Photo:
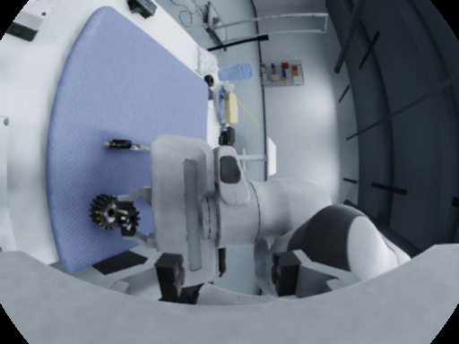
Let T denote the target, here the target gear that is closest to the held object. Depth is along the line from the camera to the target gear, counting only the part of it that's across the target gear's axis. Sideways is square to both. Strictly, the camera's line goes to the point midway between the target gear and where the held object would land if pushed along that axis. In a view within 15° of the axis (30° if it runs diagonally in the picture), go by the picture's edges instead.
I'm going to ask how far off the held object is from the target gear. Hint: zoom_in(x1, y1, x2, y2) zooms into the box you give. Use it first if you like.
zoom_in(60, 160, 160, 260)
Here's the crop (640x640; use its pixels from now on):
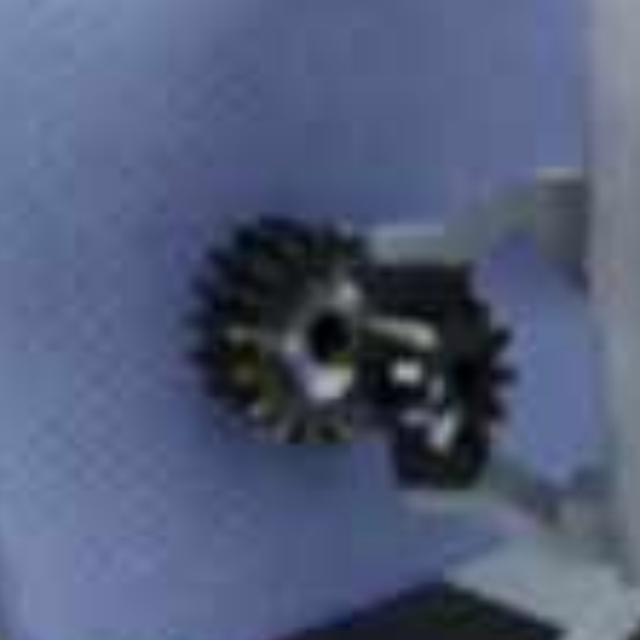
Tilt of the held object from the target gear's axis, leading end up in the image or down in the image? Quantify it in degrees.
2° down
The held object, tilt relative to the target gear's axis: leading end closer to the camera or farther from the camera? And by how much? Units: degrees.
4° closer
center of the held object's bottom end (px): (385, 358)
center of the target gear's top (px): (332, 339)
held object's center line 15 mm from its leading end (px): (432, 369)
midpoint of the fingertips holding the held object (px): (382, 366)
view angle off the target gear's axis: 35°
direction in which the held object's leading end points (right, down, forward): [-0.96, 0.01, 0.27]
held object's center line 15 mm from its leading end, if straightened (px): (428, 370)
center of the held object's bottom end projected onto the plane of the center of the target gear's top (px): (325, 341)
